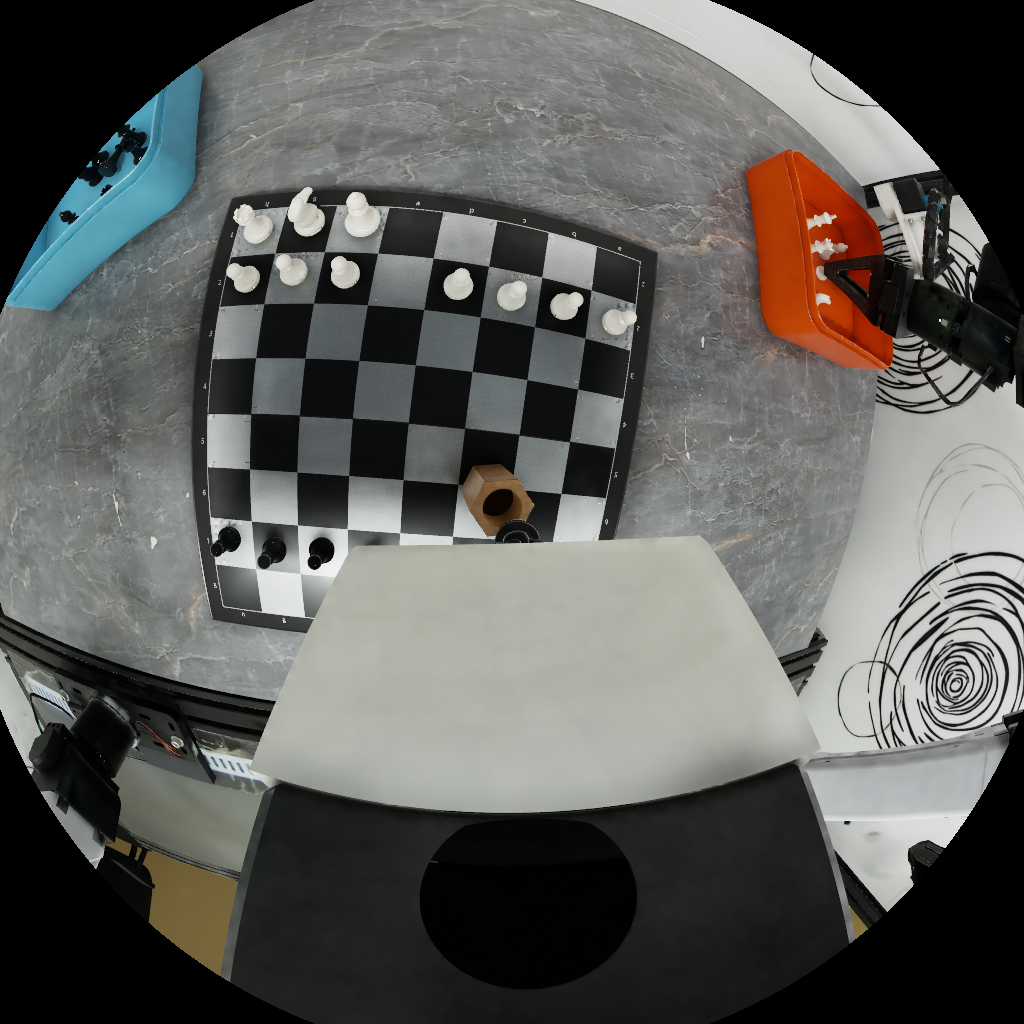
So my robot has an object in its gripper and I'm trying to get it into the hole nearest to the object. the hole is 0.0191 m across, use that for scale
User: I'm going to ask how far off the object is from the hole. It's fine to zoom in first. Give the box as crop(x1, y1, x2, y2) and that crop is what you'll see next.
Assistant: crop(440, 470, 560, 590)
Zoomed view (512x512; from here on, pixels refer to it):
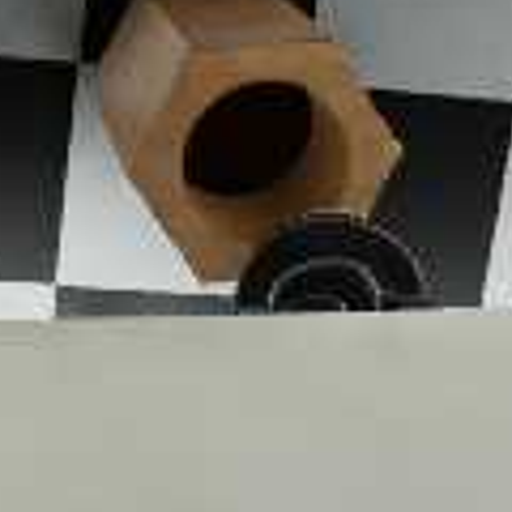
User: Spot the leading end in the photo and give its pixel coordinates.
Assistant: (329, 290)
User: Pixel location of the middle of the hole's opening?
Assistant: (267, 164)
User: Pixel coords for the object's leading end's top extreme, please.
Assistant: (329, 205)
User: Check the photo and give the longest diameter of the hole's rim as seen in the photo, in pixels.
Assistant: 172
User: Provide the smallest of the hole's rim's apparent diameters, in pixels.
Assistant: 161
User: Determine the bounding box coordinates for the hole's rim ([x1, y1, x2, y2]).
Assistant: [182, 80, 350, 245]
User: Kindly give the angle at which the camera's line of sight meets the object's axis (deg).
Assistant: 26
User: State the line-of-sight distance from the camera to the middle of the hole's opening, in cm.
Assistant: 17.9 cm
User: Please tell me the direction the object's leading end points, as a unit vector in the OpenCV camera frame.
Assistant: [-0.01, -0.37, 0.93]
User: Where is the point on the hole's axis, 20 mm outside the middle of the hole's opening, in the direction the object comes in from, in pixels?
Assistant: (307, 219)
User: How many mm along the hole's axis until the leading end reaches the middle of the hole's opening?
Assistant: 25.6 mm
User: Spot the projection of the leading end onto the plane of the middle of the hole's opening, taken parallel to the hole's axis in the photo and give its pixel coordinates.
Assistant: (275, 211)
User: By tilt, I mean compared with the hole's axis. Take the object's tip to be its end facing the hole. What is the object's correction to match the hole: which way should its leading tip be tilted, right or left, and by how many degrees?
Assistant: Left, 12 degrees
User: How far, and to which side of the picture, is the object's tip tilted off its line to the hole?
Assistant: 12° to the right
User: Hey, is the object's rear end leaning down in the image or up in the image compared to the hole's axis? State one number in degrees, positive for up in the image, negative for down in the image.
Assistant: -5
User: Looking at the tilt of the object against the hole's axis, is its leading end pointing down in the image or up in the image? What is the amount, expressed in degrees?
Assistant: 5 degrees up
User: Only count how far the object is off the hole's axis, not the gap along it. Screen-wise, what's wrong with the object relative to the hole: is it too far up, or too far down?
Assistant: It's too far down on the screen.
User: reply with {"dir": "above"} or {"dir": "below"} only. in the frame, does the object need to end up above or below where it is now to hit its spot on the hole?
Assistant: {"dir": "above"}
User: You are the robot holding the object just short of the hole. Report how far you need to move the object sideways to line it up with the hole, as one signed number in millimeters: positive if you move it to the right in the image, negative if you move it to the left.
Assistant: -0.9 mm
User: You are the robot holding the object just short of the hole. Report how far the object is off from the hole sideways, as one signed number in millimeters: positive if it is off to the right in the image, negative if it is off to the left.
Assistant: +0.9 mm
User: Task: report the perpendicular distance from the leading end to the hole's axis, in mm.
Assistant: 5.6
